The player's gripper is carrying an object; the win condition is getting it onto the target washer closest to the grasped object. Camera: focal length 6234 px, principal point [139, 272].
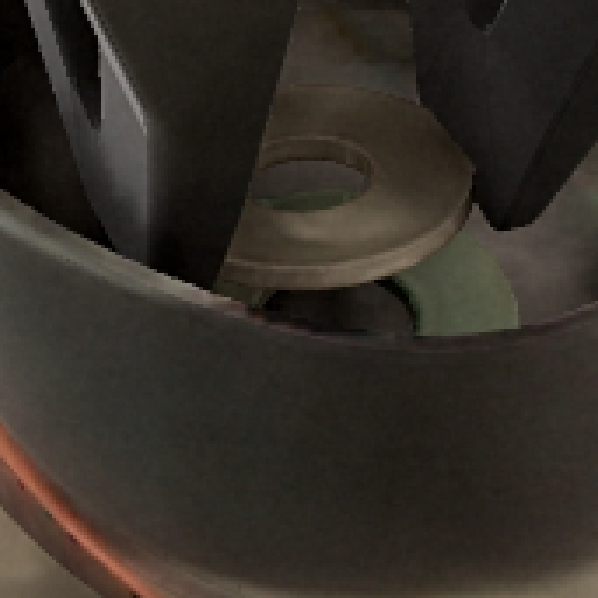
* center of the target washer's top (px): [334, 315]
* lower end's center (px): [306, 197]
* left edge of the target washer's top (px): [149, 308]
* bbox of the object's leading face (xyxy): [138, 106, 476, 292]
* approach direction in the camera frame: [-0.01, 0.71, 0.70]
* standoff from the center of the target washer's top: 14.9 mm
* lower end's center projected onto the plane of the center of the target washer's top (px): [301, 347]
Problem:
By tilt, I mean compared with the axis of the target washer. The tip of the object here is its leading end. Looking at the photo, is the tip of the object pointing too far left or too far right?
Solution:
It's pointing too far right.
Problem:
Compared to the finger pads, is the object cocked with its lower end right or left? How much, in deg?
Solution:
Can't tell exactly from this view: probably between 6° left and 24° right. I'd look again from closer, or from another side.
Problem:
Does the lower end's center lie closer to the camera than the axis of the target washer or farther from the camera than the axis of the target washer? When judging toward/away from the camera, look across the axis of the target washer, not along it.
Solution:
closer
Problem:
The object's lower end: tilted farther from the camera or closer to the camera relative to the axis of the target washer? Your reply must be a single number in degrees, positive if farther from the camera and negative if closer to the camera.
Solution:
-10
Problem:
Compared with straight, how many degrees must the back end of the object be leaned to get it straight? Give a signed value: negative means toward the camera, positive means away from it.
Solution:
-10°
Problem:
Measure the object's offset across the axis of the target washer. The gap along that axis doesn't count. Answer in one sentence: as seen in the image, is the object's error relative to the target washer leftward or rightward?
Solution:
Its error is leftward.
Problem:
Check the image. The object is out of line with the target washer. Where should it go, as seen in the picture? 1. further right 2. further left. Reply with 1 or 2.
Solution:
1
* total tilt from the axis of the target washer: 11°
